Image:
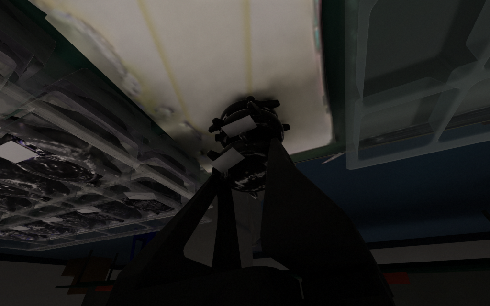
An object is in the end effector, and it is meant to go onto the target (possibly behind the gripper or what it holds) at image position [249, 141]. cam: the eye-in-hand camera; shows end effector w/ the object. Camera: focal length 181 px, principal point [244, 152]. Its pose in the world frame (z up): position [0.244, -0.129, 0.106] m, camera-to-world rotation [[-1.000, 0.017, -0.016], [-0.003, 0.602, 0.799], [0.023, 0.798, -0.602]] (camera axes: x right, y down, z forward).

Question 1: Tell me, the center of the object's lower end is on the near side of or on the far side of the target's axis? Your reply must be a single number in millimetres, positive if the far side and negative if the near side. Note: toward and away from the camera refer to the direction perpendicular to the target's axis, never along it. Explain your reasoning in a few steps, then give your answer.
Leading end at [249, 162], target at [249, 141]
Gap along the axis ≈ 8.9 mm
Pushed straight on, it lands at [249, 152]
Its miss has a component of 11.2 px to the far side
Scale that way ≈ 0.9 px/mm
Offset = 11.2 / 0.9 = 12.4 mm
Answer: 12.4
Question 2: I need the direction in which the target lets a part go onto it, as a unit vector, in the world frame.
[0.00, 0.00, -1.00]
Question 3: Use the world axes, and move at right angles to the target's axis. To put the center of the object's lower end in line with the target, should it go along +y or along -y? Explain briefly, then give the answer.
Move right ≈ 0.6 mm, along [-1.00, -0.05, 0.00]
Move to the far side ≈ -12.4 mm, along [-0.05, 1.00, 0.00]
y: 0.6 × -0.05 + -12.4 × 1.0 = -12.4 mm
Answer: -y
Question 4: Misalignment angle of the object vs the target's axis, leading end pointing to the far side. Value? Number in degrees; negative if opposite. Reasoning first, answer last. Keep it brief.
Leading end at [249, 162]
10 mm back along its center line: [250, 173]
If it were straight, that would be at [250, 175]
The difference has a component of 1.6 px to the near side
At about 0.77 px/mm, that's 1.6 / 0.77 = 2.1 mm
Its tail end leans asin(2.1 / 10) = 12° that way, so its leading end points to the far side
Answer: 12
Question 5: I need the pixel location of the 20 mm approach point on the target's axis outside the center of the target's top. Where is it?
[250, 166]
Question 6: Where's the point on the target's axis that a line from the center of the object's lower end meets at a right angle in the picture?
[250, 151]
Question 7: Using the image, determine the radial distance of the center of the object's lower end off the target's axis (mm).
12.4 mm
